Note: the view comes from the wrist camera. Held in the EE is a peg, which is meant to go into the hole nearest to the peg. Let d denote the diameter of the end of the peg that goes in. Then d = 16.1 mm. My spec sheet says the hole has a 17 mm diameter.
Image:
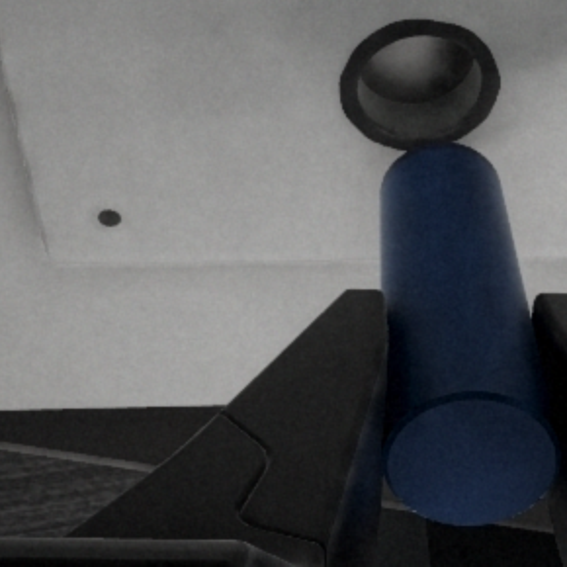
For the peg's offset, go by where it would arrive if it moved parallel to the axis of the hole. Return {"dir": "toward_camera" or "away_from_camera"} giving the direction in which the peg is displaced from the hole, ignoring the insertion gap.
{"dir": "away_from_camera"}
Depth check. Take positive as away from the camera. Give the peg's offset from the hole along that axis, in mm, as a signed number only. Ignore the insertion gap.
+7.9
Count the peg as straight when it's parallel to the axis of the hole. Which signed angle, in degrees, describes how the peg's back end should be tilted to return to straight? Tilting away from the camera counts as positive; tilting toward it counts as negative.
+14°
